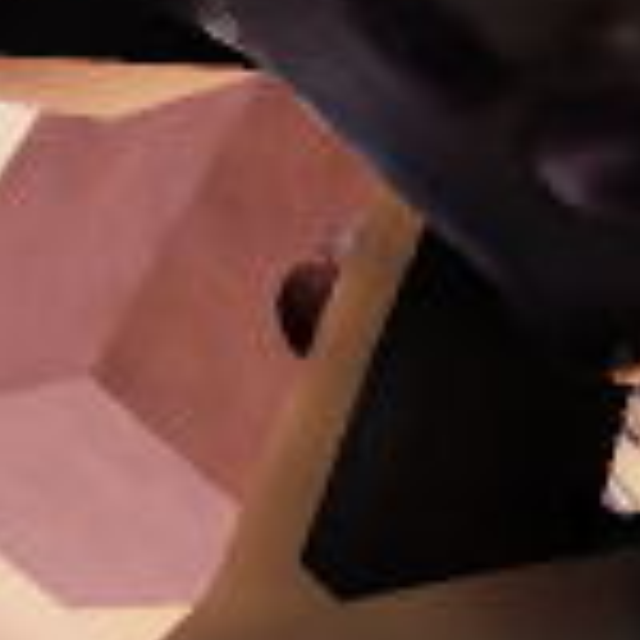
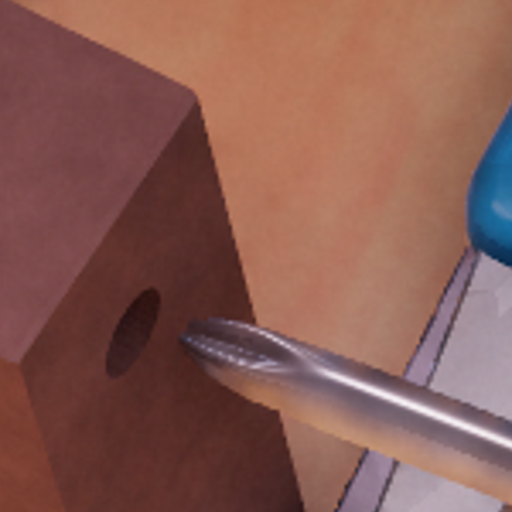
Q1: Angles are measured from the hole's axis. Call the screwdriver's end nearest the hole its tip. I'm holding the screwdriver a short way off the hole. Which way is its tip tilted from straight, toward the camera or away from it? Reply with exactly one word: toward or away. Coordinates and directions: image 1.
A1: away
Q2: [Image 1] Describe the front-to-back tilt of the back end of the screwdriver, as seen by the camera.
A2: Leaning toward the camera
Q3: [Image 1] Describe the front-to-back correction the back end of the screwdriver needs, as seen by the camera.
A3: Leaning away from the camera
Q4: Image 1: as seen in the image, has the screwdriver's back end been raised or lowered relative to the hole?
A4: it's been lowered.
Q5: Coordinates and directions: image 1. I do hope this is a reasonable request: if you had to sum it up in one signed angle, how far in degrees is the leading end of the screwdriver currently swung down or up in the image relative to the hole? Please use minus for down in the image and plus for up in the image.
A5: +6°
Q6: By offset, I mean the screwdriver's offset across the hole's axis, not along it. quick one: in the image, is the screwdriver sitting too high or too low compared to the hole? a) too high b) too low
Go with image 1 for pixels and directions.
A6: a
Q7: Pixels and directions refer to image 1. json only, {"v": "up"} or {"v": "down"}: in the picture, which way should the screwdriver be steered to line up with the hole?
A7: {"v": "down"}
